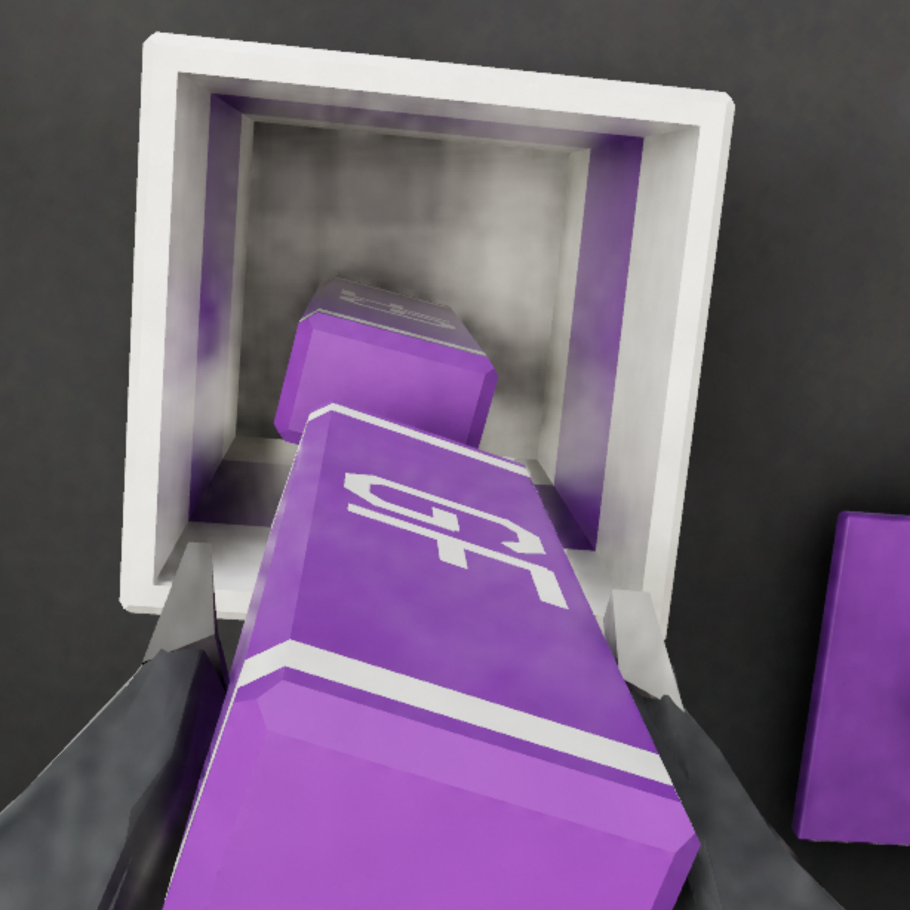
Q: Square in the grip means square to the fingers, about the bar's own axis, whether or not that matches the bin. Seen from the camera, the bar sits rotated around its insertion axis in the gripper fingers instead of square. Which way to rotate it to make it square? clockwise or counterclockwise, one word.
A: counterclockwise

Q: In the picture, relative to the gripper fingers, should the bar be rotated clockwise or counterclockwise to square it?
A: It should be rotated counterclockwise.

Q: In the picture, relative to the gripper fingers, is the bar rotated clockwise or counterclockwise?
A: It's rotated clockwise.

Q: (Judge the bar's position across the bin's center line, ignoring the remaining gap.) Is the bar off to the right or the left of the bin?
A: It's off to the left.

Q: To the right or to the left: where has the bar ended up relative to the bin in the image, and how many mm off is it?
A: To the left, 1.7 mm

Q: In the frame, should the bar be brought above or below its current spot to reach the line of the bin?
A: Above

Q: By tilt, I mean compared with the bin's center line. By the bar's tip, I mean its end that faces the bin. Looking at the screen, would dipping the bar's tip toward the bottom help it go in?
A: Yes

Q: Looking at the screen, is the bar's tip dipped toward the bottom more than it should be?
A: No

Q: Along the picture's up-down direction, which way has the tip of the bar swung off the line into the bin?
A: Upward
